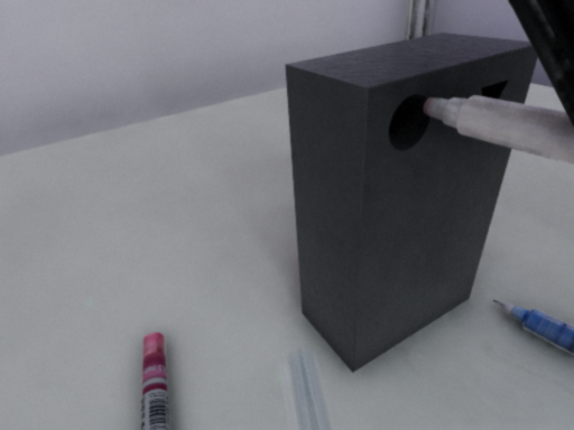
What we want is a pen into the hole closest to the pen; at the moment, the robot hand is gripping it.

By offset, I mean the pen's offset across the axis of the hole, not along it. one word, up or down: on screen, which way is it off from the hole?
up
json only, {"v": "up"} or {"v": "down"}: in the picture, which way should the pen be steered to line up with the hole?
{"v": "down"}
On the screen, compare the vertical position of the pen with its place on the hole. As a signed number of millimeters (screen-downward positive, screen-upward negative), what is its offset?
-5.6 mm
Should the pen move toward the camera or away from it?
toward
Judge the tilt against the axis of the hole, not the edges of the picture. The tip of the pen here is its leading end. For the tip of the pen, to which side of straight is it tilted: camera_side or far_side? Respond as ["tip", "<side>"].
["tip", "camera_side"]
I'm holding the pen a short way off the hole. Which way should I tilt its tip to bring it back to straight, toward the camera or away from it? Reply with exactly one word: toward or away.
away
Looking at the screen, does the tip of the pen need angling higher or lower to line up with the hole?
Higher
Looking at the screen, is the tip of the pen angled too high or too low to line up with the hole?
Too low
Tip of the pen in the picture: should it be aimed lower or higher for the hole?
higher
